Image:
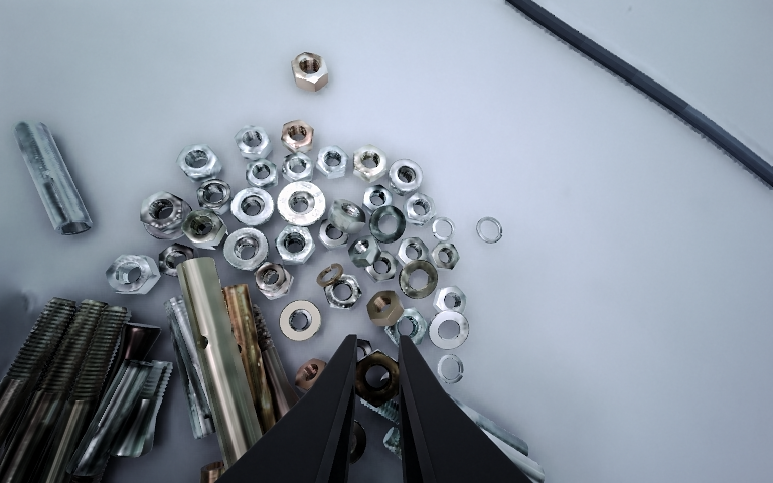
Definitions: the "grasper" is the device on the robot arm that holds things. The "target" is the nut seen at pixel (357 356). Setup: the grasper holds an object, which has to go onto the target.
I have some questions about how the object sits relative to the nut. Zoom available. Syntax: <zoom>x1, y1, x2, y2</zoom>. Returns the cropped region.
<zoom>320, 310, 430, 420</zoom>
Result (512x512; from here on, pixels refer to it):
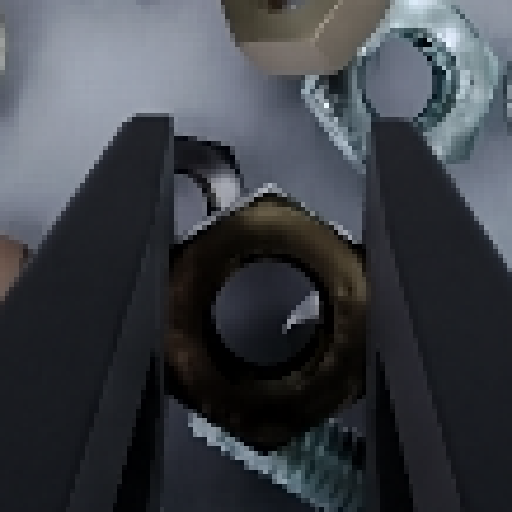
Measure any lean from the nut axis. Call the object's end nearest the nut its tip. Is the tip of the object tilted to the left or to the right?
The tip is tilted to the right.
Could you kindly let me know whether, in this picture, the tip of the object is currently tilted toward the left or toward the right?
The tip is tilted toward the right.
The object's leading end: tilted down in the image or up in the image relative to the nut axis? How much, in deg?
0.7 deg up
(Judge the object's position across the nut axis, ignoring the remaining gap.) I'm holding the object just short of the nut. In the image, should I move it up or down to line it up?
up
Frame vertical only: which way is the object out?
Toward the bottom
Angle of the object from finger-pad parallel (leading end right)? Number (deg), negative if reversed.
-1.0
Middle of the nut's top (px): (174,215)
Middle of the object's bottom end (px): (266,306)
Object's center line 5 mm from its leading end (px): (267,316)
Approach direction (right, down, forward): [-0.17, 0.27, 0.95]
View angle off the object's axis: 7.8 deg
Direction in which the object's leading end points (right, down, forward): [-0.04, 0.26, 0.96]
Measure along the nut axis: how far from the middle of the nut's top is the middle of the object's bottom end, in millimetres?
Can't tell exactly when looking along the axis: probably 11 to 25 mm. A look from the side would help.
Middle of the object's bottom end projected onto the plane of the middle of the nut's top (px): (240,280)
